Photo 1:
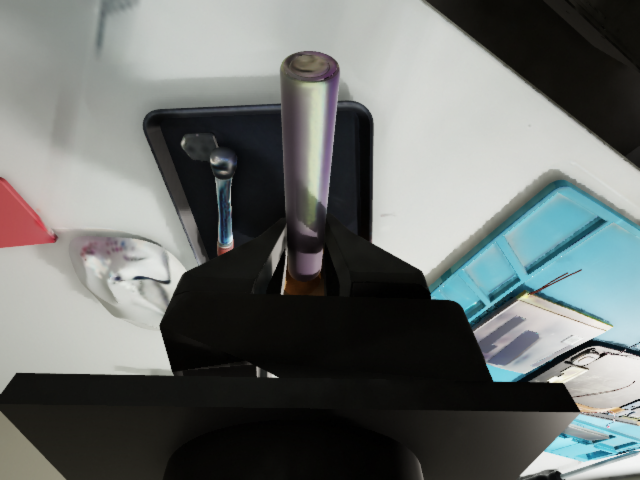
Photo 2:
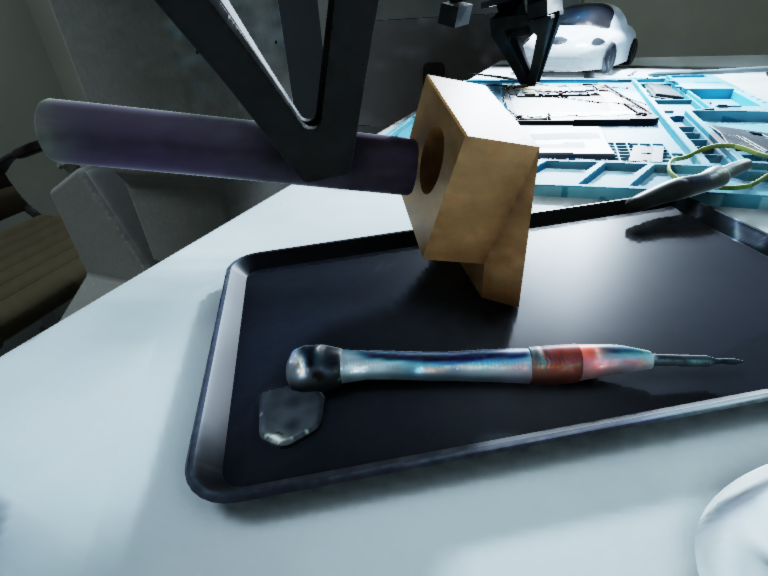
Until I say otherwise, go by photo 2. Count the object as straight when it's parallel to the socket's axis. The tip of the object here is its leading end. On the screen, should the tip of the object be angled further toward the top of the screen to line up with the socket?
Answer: No
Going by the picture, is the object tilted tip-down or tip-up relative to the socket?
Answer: tip-up
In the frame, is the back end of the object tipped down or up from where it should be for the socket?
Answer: down
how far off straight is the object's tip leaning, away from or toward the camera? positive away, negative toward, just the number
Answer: -7°
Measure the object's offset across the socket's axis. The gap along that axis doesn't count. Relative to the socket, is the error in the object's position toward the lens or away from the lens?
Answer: Away from the lens
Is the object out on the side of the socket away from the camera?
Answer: Yes
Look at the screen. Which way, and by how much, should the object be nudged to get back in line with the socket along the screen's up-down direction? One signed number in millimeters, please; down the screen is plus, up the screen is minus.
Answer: -3 mm
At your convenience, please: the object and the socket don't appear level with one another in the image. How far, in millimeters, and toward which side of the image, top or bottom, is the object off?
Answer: Toward the bottom, 3 mm
